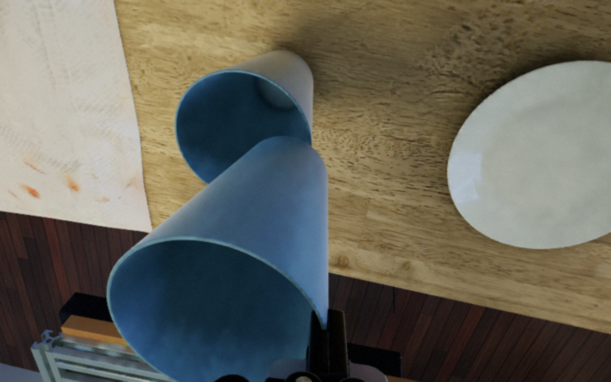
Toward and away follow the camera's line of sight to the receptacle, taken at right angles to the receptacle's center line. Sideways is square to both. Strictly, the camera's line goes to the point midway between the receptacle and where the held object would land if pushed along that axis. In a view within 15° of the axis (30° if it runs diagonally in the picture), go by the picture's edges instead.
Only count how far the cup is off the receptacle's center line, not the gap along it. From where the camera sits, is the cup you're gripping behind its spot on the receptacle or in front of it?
Behind
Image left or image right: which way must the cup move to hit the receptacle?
Image left
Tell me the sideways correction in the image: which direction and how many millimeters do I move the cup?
Left, 34.4 mm
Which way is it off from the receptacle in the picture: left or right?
Right
